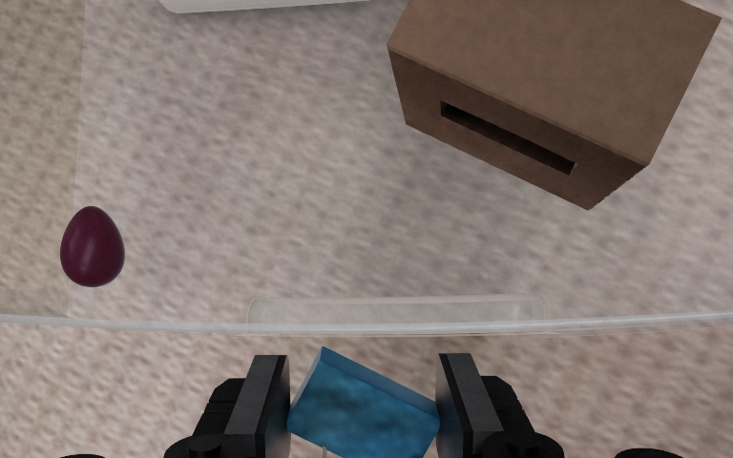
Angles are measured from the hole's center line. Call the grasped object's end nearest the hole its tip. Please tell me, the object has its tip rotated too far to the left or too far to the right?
Too far to the right.

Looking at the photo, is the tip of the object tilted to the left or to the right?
To the right.

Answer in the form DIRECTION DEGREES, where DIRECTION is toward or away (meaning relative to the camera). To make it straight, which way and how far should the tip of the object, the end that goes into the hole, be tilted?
away 12

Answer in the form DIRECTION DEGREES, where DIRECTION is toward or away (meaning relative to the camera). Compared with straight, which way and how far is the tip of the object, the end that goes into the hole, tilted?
toward 12
